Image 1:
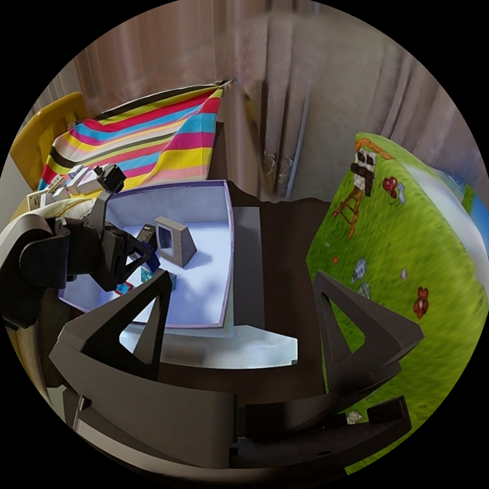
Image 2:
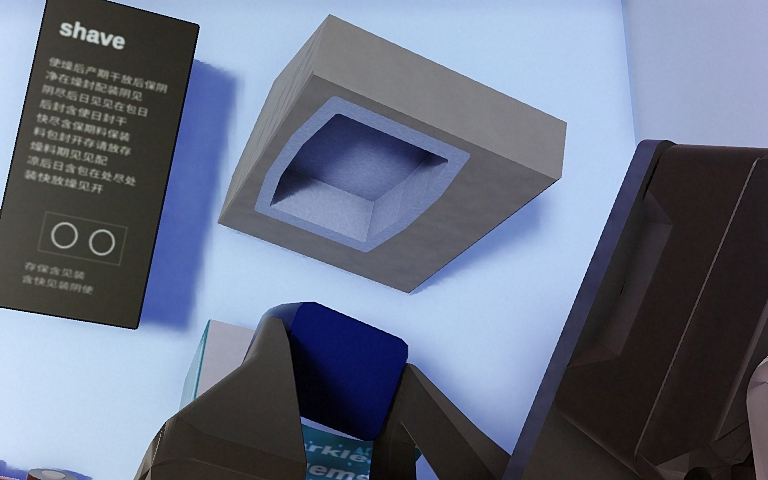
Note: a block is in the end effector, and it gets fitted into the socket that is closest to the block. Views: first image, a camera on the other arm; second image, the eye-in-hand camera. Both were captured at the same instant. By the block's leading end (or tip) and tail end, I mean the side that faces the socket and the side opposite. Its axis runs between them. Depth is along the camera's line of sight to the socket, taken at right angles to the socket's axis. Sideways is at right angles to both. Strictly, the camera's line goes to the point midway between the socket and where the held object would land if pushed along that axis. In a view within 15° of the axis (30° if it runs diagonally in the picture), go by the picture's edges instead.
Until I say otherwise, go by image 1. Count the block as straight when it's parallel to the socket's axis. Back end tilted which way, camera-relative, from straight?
Away from the camera.

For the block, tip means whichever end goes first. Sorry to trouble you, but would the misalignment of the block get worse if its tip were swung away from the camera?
No

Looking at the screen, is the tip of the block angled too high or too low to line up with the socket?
Too high

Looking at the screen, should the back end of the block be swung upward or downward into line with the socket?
upward

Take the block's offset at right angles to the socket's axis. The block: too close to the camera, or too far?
Too close

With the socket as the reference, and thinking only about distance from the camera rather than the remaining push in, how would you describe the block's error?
Closer to the camera than the target

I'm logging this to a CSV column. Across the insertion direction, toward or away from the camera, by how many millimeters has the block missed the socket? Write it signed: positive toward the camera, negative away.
1.7

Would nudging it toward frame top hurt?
No
